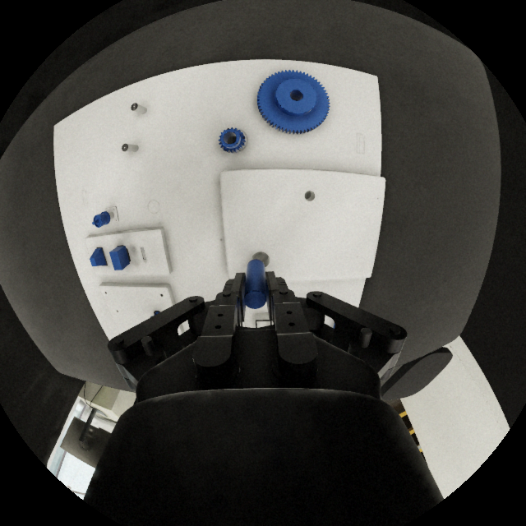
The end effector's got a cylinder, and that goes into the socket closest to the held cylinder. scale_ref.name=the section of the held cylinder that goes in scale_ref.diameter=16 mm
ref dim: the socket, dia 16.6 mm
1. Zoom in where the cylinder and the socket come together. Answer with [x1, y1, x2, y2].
[220, 220, 320, 320]
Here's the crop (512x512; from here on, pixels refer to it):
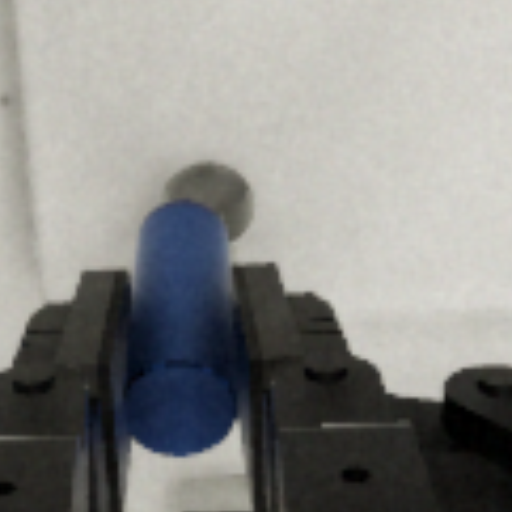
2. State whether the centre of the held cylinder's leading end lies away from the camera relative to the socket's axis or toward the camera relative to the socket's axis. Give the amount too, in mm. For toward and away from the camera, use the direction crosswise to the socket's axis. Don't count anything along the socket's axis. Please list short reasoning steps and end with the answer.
Leading end at x=182, y=240, socket at x=207, y=206
Gap along the axis ≈ 8.4 mm
Pushed straight in, it lands at x=183, y=220
Its miss has a component of 13.9 px away from the camera
Scale that way ≈ 5.03 px/mm
Offset = 13.9 / 5.03 = 2.8 mm
Answer: away, 2.8 mm
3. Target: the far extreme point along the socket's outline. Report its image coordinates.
x=206, y=248
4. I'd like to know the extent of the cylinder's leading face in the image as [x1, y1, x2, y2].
[137, 199, 228, 280]
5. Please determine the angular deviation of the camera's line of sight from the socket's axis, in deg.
24°
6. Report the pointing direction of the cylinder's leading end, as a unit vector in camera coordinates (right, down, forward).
[-0.02, -0.44, 0.90]
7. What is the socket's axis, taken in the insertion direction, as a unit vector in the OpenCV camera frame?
[-0.02, -0.42, 0.91]
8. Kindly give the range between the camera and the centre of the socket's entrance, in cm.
19.0 cm
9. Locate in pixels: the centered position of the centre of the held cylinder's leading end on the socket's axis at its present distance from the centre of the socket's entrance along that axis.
x=207, y=226
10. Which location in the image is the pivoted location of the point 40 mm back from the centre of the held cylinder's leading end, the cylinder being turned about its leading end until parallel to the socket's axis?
x=178, y=366
